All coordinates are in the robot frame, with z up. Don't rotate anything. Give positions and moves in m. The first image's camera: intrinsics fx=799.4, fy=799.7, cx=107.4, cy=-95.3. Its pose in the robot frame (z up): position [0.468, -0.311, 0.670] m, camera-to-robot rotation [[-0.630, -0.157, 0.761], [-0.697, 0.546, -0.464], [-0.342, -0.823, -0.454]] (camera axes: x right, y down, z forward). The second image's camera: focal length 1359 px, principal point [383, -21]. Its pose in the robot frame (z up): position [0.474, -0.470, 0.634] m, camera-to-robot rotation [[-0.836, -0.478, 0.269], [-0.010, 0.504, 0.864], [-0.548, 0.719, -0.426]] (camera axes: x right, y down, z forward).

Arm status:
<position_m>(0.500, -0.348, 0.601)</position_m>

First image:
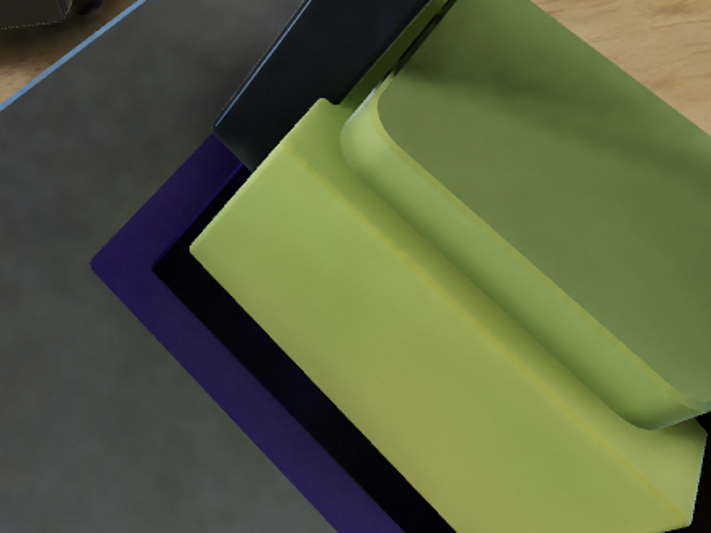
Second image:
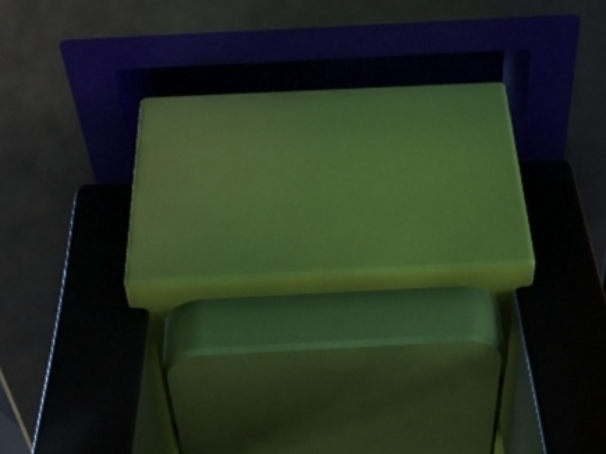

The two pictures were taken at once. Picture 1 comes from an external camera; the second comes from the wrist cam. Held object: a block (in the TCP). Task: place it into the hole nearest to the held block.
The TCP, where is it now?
(0.500, -0.348, 0.601)
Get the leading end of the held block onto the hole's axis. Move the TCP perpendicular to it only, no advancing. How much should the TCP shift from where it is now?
(0.000, 0.000, 0.000)
